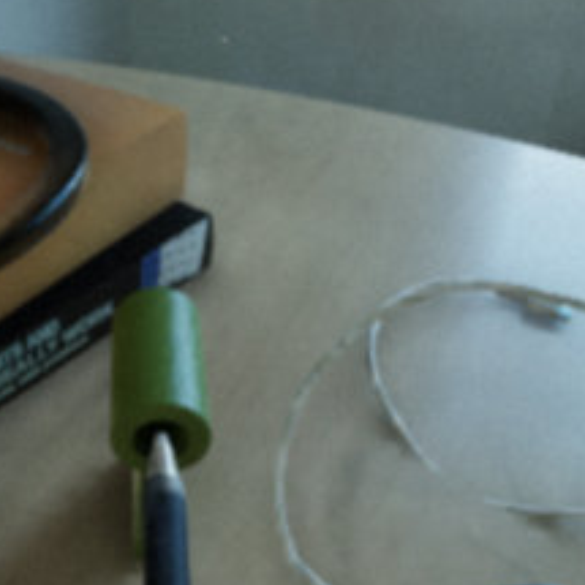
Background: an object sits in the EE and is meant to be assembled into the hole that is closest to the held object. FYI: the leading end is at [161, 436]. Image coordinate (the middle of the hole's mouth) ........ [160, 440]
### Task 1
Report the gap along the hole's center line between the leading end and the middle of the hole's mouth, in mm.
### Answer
7.8 mm
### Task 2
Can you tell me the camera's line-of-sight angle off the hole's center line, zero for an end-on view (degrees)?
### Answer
47°
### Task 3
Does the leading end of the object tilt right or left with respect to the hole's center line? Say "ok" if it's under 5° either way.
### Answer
ok
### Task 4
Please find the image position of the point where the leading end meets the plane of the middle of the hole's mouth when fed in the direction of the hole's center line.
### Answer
[160, 414]
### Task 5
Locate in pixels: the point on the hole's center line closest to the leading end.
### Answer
[161, 462]
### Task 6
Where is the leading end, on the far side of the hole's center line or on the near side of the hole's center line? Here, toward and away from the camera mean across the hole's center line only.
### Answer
Near side
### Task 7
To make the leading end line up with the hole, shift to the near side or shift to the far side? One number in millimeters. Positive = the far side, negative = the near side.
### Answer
9.9
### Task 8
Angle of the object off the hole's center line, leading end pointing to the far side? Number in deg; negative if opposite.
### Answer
-2
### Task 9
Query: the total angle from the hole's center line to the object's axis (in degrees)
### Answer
2°
